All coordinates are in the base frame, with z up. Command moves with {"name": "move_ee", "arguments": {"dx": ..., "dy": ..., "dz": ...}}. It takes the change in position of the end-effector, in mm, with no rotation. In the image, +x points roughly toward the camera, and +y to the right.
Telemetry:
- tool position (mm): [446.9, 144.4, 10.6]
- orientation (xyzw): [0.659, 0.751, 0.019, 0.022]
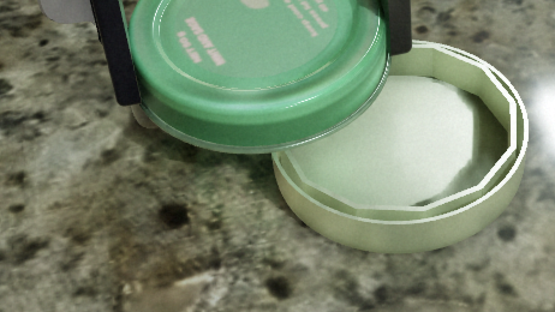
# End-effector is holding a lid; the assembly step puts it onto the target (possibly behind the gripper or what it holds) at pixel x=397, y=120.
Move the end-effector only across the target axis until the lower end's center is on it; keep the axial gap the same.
{"name": "move_ee", "arguments": {"dx": 28.3, "dy": 34.6, "dz": 0.0}}
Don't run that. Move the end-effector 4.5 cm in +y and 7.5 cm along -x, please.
{"name": "move_ee", "arguments": {"dx": -75.0, "dy": 45.0, "dz": 0.0}}
